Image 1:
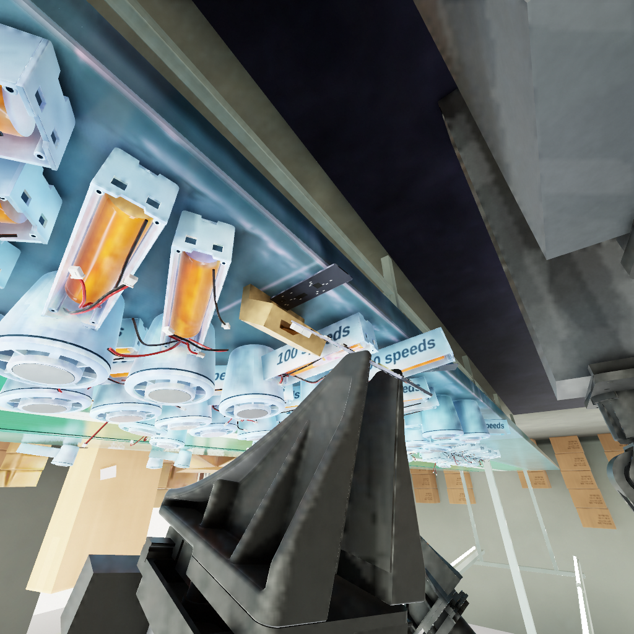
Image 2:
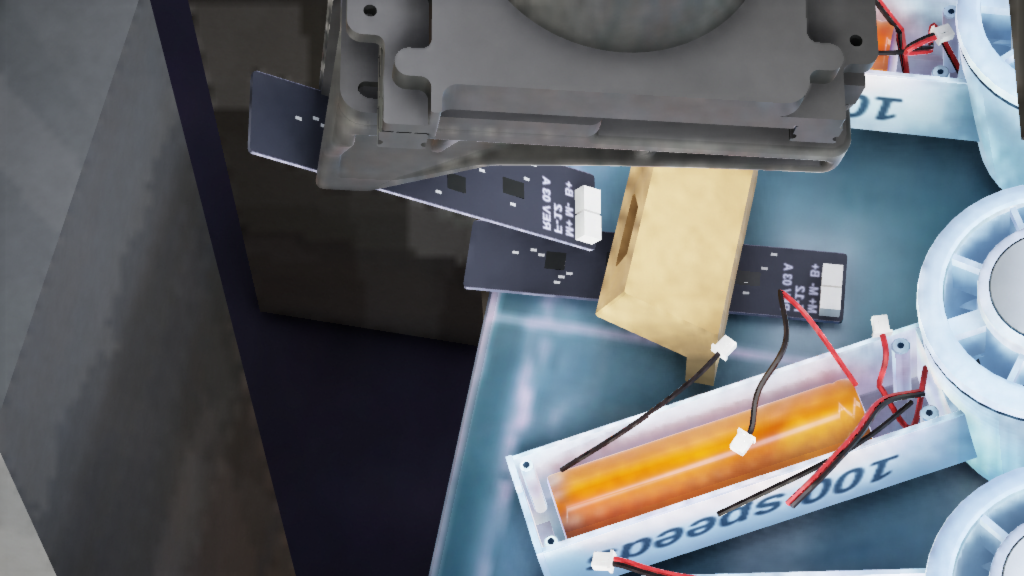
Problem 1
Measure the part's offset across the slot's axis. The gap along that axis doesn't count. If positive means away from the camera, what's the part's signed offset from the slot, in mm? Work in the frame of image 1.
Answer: +1.9 mm
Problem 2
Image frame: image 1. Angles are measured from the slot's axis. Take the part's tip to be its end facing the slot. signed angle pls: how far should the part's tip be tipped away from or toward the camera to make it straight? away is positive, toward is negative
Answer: -17°
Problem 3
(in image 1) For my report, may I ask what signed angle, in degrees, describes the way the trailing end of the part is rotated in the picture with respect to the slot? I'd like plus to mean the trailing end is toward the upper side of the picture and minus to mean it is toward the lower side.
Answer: -7°
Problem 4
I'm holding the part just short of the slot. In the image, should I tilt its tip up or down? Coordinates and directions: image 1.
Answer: Down
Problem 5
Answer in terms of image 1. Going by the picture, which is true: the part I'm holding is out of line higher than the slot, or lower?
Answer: higher
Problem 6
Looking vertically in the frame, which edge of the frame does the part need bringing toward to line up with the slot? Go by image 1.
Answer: The bottom edge
